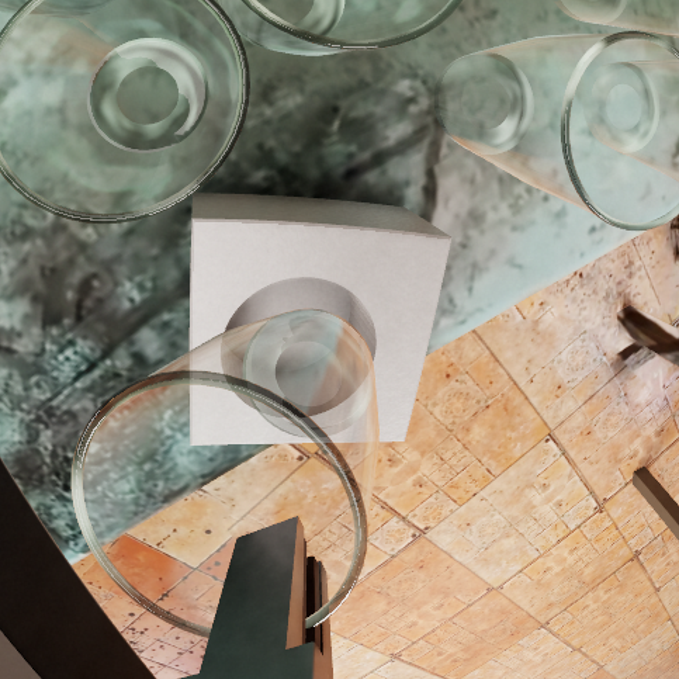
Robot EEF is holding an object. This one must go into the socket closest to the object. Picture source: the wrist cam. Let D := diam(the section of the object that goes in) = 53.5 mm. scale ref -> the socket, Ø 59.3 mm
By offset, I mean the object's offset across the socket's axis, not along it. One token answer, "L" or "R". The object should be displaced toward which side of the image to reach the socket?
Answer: L
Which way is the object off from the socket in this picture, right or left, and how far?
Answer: Right, 1.4 mm
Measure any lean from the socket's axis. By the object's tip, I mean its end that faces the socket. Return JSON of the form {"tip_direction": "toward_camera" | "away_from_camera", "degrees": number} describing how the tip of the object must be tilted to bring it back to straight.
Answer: {"tip_direction": "toward_camera", "degrees": 20}
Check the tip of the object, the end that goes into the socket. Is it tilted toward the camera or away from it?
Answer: Away from it
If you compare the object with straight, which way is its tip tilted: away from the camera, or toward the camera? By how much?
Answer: Away from the camera, 20 degrees
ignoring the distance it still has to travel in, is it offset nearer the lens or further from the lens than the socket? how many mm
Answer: further from the lens, 2.7 mm
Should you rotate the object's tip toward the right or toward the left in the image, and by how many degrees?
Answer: Toward the left, 16°
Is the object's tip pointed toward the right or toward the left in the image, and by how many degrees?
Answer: Toward the right, 16°
